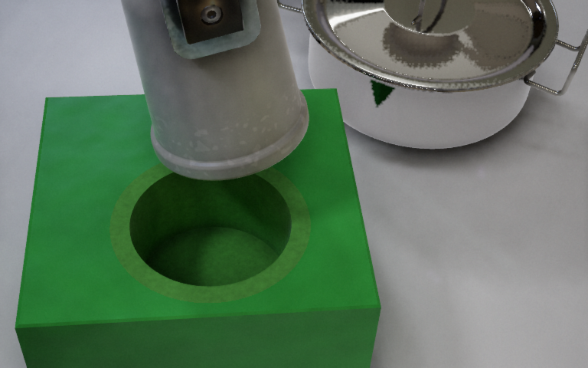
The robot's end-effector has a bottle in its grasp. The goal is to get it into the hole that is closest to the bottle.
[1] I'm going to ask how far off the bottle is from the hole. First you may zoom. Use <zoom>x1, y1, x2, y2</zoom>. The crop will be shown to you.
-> <zoom>0, 18, 350, 368</zoom>
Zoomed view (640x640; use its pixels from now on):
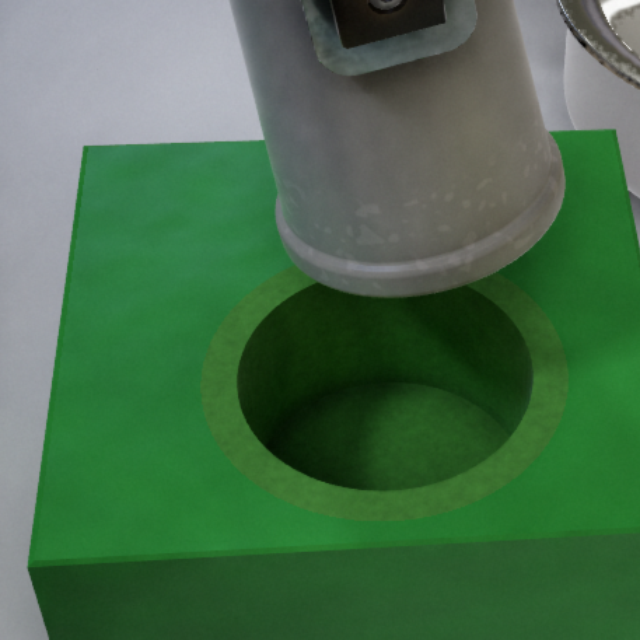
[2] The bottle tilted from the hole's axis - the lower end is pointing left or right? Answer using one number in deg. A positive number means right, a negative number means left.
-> 10.9
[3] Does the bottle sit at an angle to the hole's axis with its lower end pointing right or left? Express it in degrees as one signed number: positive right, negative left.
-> 10.9
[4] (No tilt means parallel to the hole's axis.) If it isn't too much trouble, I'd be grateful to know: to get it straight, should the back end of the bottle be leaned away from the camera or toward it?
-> Toward
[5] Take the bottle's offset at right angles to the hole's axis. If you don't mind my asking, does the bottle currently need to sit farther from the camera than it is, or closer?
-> closer
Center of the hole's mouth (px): (386, 373)
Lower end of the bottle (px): (423, 206)
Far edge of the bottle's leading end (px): (423, 125)
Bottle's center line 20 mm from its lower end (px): (397, 102)
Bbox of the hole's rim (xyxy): [237, 269, 533, 490]
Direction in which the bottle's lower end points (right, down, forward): [0.15, 0.75, 0.64]
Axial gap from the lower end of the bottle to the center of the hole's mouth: 19.0 mm
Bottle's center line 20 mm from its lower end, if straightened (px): (422, 108)
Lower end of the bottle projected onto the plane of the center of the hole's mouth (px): (424, 290)
